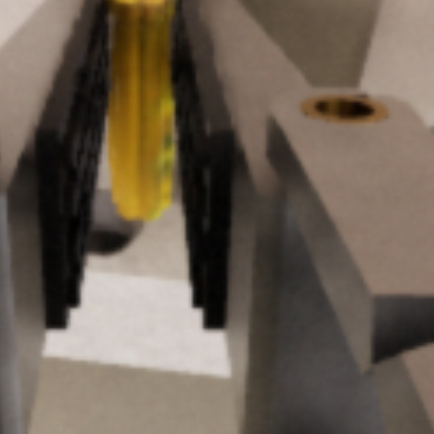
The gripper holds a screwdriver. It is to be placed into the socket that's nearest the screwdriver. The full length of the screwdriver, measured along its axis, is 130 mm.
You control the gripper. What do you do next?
Move the screwdriver 9.4 mm to the left. Then slide it straight in.
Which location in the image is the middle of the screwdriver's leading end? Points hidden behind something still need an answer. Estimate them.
(141, 203)
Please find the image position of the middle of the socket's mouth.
(99, 220)
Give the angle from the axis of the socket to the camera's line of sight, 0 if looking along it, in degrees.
38°
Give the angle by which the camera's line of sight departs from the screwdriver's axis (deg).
38°
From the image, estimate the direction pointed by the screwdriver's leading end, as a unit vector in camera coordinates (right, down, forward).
[0.01, 0.66, 0.75]
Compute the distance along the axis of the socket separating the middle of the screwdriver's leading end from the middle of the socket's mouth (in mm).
3.8 mm
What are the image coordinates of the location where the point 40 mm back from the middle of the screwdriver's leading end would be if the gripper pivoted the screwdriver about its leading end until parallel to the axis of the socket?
(142, 60)
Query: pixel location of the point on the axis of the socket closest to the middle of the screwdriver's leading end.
(98, 209)
